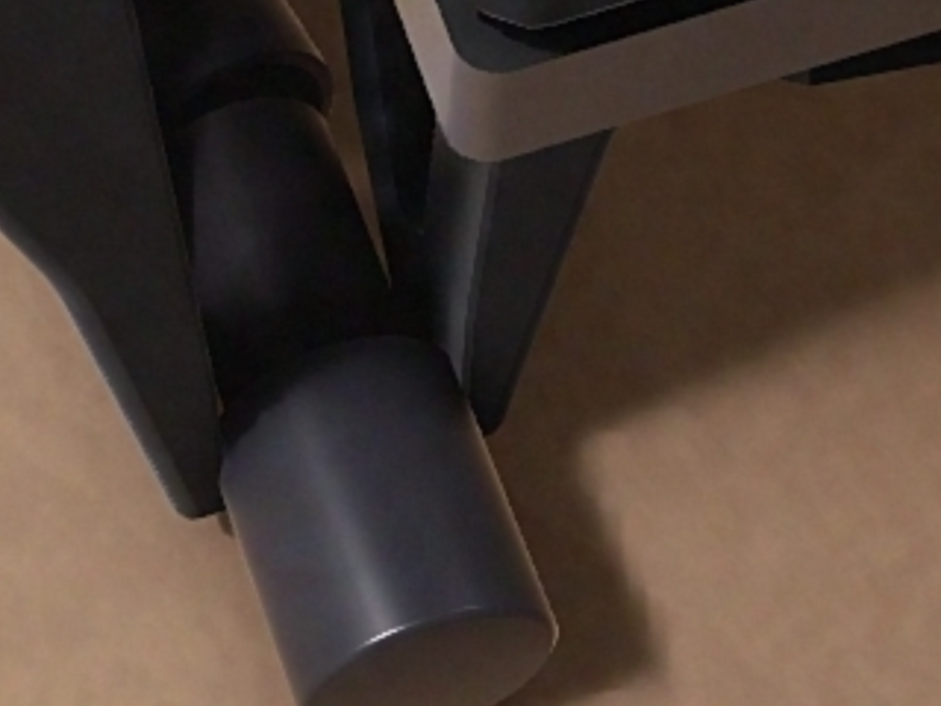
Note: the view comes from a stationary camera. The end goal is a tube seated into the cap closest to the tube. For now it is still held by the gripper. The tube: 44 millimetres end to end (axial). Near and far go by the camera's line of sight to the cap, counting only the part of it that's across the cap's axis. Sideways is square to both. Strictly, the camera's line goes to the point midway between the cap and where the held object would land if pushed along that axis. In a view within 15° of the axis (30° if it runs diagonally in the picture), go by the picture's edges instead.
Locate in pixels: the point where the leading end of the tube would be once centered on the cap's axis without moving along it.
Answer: (239, 164)
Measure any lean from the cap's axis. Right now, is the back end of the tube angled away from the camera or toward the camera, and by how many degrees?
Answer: Toward the camera, 5 degrees
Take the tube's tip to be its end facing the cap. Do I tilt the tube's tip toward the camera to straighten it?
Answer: Yes.
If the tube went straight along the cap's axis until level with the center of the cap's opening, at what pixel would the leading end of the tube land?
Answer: (225, 141)
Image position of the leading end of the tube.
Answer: (237, 162)
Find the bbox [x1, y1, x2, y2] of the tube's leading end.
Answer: [147, 97, 328, 223]
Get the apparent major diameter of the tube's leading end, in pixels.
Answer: 191 px
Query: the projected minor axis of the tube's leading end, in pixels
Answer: 110 px
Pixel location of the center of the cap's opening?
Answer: (227, 143)
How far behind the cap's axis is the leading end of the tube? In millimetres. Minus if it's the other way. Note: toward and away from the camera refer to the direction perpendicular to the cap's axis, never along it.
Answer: -0.4
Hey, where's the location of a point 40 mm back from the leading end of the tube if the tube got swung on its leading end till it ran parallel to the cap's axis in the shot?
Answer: (507, 608)
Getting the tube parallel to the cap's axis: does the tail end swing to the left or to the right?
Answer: Right
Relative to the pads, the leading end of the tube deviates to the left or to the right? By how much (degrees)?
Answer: Left, 1 deg
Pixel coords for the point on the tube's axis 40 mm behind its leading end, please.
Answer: (412, 635)
